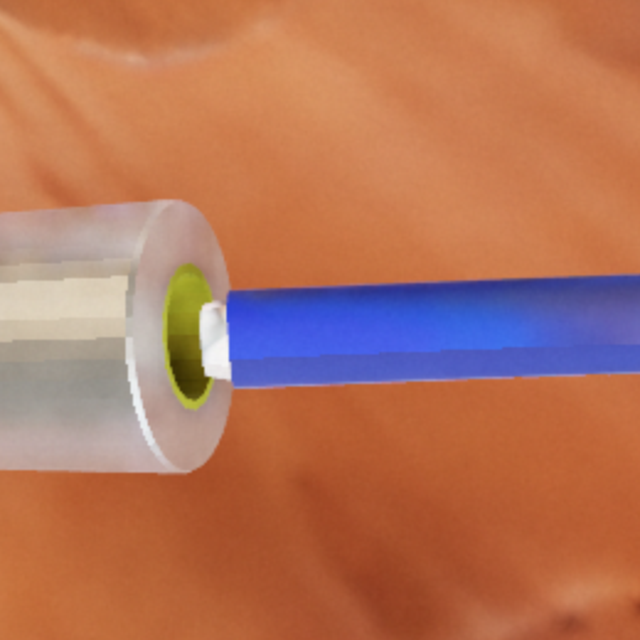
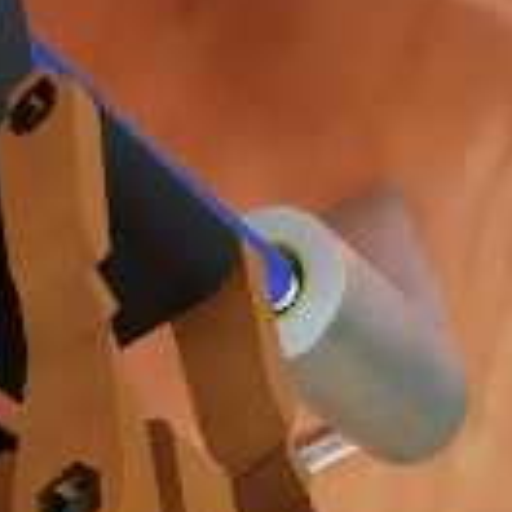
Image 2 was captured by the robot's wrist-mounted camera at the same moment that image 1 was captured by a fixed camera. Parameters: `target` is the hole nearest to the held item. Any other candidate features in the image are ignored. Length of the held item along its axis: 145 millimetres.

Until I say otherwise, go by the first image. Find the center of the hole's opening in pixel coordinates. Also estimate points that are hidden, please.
[192, 336]
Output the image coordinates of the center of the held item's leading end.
[204, 340]
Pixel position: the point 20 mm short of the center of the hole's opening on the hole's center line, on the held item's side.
[386, 330]
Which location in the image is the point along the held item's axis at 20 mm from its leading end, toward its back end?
[415, 333]
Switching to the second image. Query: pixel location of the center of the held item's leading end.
[281, 291]
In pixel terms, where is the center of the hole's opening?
[269, 279]
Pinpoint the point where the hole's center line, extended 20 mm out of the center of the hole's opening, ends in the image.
[212, 232]
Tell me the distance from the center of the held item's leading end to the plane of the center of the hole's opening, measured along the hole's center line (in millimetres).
3.4
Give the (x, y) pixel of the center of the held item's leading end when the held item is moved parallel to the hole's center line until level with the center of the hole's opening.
[290, 299]
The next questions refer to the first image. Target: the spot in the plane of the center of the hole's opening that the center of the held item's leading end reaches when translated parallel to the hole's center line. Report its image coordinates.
[171, 341]
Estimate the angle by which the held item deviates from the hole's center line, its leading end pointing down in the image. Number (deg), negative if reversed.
0
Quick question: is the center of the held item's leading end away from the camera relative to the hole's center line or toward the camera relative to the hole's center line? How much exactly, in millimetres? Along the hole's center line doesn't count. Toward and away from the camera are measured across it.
5.5 mm toward
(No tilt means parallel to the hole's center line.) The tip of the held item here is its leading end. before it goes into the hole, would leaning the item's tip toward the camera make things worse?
yes
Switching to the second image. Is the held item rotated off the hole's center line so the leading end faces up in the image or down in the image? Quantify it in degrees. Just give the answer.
1° down
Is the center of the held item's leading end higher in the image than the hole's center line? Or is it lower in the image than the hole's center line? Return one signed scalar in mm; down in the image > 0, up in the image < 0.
0.2
